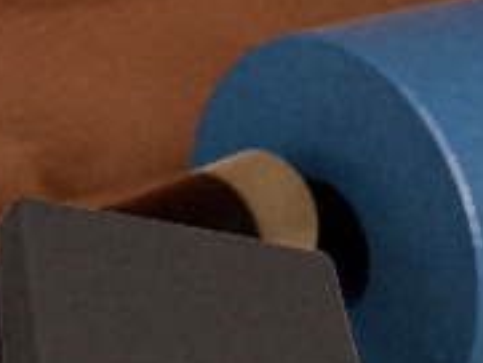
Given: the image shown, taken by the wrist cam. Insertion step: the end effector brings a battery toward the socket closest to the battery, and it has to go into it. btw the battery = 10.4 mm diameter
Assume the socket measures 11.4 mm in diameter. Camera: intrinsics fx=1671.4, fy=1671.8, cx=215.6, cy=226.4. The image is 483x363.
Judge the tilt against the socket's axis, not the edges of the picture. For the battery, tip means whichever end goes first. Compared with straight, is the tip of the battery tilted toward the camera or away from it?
The tip is tilted 6° away from the camera.
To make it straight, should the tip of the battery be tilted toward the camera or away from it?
The tip should be tilted 6° toward the camera.
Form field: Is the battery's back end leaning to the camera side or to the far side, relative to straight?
The back end leans 6° to the camera side.
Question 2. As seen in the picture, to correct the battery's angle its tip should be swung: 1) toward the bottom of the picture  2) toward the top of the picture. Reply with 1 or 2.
1
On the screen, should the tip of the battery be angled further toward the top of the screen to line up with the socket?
No
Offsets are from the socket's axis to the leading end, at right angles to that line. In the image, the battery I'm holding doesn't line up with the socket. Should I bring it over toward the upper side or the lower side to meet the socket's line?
lower
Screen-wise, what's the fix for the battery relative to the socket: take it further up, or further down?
Take it further down on the screen.
